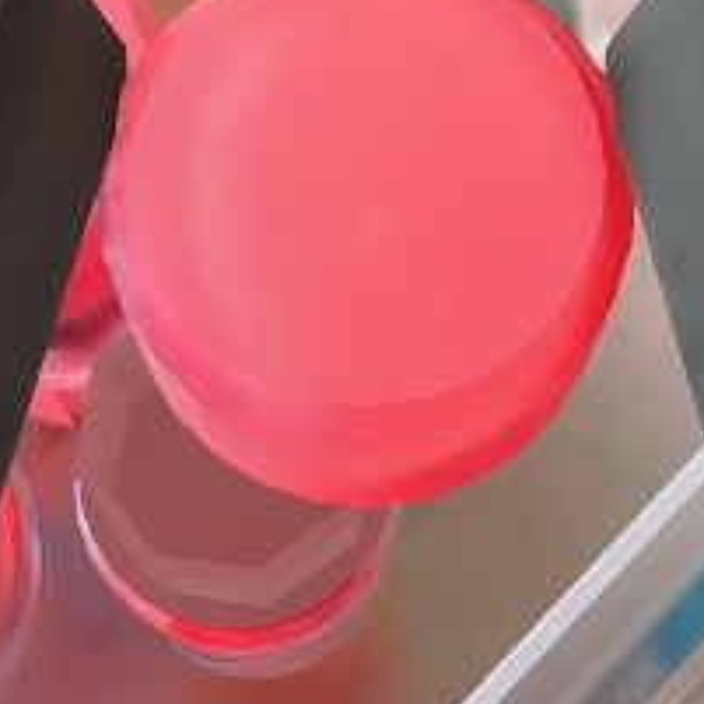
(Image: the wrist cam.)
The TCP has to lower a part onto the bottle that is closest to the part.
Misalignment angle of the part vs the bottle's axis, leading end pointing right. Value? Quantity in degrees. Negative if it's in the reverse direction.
1.1
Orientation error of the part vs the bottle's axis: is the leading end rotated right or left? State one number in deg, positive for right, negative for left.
1.1
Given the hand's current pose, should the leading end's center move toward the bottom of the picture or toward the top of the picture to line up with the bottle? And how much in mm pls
down, 5 mm
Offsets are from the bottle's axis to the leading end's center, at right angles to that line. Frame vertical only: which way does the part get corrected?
Toward the bottom
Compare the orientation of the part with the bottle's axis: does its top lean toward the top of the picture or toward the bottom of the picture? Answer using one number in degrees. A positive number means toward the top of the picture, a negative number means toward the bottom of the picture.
2.5
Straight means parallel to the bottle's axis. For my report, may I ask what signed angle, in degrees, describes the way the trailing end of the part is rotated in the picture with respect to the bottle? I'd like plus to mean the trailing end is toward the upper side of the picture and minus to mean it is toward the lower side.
+2.5°
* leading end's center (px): (365, 272)
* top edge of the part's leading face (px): (364, 49)
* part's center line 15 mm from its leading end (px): (366, 197)
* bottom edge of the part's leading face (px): (366, 507)
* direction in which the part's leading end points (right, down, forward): [0.02, 0.24, 0.97]
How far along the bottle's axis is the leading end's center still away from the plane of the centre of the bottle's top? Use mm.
Hard to tell when looking along the axis: probably 21 to 39 mm. A side view would help.
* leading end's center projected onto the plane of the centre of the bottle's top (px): (356, 374)
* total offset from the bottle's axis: 11 mm
